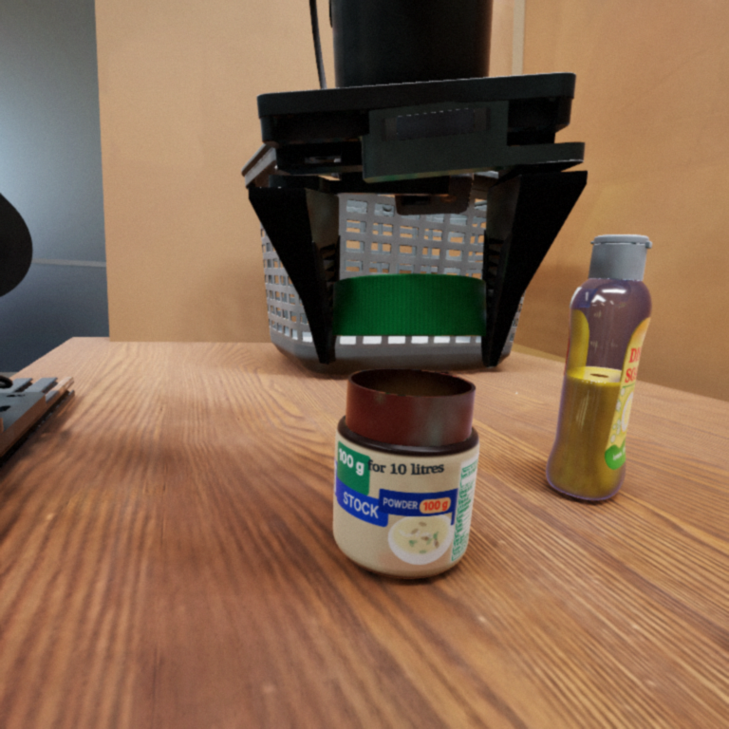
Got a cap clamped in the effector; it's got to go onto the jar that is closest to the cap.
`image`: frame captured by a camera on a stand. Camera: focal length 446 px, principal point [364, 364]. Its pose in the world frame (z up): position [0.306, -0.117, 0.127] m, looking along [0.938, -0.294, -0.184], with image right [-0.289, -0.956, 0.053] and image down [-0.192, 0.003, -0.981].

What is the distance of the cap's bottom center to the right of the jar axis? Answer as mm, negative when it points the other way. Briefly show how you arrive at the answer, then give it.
Bottom at [408, 335], jar at [410, 380]
Gap along the axis ≈ 21.3 mm
Pushed straight on, it lands at [404, 382]
Its miss has a component of 5.9 px to the left
Scale that way ≈ 2.18 px/mm
Offset = 5.9 / 2.18 = 2.7 mm
So: -2.7

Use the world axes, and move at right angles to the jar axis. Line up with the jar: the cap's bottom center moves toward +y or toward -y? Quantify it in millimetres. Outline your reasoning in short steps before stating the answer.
Move to the right ≈ 2.7 mm, along [-0.39, -0.92, 0.00]
Move further from the camera ≈ 3.4 mm, along [0.92, -0.39, 0.00]
y: 2.7 × -0.92 + 3.4 × -0.39 = -3.8 mm
So: 3.8 mm -y

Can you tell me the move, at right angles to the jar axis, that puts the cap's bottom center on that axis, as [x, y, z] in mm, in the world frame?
[2.0, -3.8, 0.0]

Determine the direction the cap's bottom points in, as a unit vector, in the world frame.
[-0.14, -0.01, -0.99]

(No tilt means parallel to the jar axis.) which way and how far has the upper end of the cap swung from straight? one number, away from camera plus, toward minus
+7°

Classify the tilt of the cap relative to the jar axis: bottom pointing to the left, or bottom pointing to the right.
right

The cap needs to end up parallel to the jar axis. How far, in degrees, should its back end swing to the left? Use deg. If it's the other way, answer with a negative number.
-4

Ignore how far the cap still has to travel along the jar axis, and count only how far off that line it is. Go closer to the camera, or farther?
Farther.

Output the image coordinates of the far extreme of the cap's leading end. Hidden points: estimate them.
[408, 336]

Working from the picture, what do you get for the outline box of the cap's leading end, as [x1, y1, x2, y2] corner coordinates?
[332, 335, 486, 336]

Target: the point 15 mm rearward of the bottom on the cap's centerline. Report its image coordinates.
[408, 302]

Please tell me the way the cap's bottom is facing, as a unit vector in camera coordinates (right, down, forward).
[0.00, 1.00, 0.06]

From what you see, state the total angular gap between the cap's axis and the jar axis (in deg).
8
